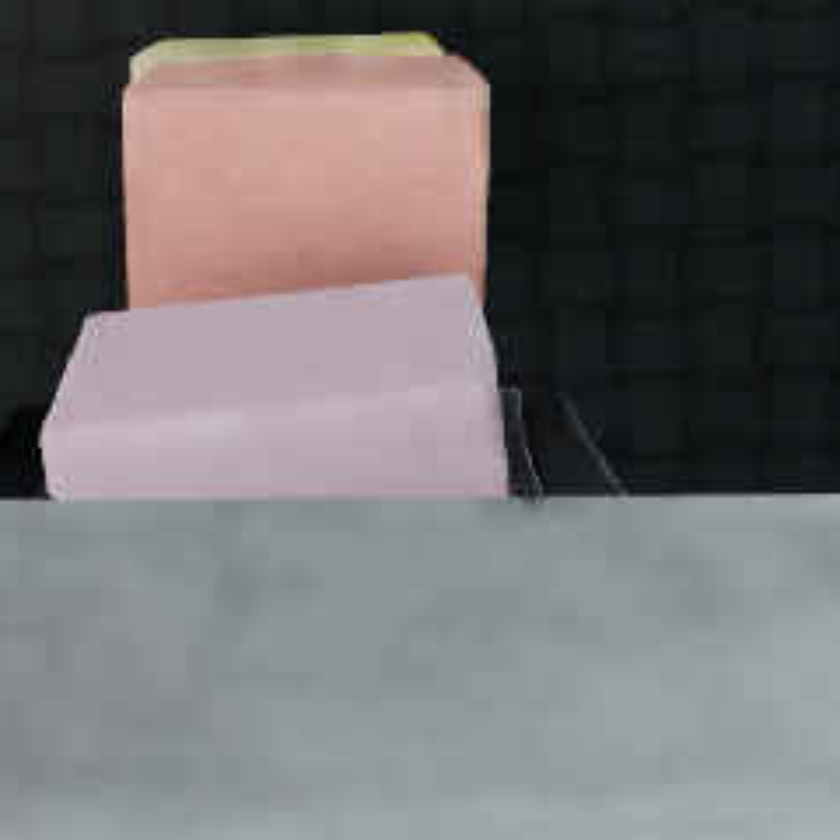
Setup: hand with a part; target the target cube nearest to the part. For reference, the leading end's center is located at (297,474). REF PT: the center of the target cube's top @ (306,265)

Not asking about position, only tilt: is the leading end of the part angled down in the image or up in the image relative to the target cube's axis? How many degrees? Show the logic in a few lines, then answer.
Leading end at (297,474)
10 mm back along its center line: (296,513)
If it were straight, that would be at (294,505)
The difference has a component of 7.5 px down in the image
At about 11.36 px/mm, that's 7.5 / 11.36 = 0.7 mm
Its rear end leans asin(0.7 / 10) = 4° that way, so its leading end points up in the image
Final answer: up, 4°
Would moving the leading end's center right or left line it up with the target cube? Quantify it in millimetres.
right, 0.4 mm
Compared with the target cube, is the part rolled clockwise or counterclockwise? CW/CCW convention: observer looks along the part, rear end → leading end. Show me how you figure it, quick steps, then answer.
Across its leading end, its midline runs from (109,493) to (488,455)
Matched to the target cube, that would run from (107,477) to (489,471)
So it's rolled about 5° counterclockwise
Final answer: counterclockwise
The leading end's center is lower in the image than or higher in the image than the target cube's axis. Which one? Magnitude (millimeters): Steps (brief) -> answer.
Leading end at (297,474), target cube at (306,265)
Gap along the axis ≈ 14.9 mm
Pushed straight on, it lands at (300,433)
Its miss has a component of 168.0 px down in the image
Scale that way ≈ 10.22 px/mm
Offset = 168.0 / 10.22 = 16.4 mm
Final answer: lower, 16.4 mm
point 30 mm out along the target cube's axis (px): (299,327)
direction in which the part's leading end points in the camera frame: [0.06, -0.25, 0.97]
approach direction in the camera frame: [0.07, -0.19, 0.98]
